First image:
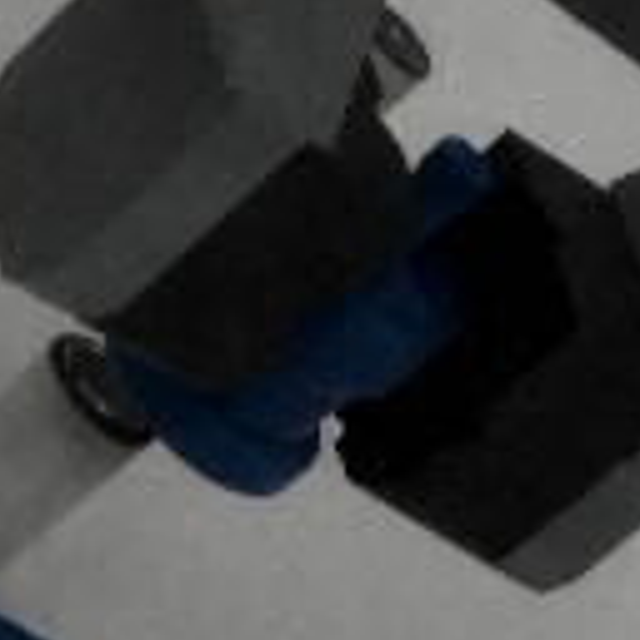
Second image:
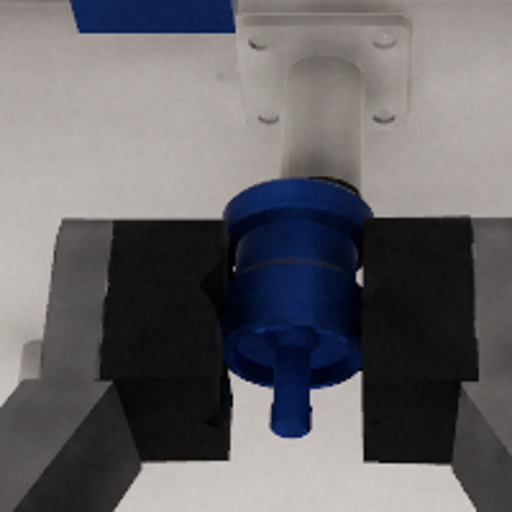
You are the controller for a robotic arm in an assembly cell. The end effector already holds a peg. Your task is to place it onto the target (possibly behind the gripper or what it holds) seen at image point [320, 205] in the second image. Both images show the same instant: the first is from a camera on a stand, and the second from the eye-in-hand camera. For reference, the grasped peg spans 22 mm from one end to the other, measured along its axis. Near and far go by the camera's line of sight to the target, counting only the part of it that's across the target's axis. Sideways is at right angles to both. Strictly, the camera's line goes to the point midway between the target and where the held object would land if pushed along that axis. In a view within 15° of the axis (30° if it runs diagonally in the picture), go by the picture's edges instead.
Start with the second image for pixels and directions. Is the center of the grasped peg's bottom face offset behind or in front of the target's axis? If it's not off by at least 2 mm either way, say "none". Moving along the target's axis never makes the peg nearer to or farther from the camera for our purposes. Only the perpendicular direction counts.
in front

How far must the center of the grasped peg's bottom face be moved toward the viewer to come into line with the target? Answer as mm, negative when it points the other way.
-3.9

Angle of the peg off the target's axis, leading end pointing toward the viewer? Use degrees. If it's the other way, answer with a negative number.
0
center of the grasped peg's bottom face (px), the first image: (192, 401)
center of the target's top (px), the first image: (108, 386)
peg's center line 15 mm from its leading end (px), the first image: (376, 238)
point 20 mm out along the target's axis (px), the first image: (351, 169)
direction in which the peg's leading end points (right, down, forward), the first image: [-0.68, 0.58, 0.46]
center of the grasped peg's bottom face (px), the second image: (298, 218)
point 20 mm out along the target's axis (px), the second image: (314, 386)
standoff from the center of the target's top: 4.2 mm
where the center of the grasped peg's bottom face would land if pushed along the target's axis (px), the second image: (299, 182)
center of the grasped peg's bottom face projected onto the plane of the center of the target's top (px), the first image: (142, 446)

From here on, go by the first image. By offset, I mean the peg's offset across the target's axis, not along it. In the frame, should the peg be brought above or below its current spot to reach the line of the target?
Above

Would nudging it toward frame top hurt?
No

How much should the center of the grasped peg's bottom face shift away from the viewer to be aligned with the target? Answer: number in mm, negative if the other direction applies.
2.1

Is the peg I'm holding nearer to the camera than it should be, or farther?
It's nearer than it should be.
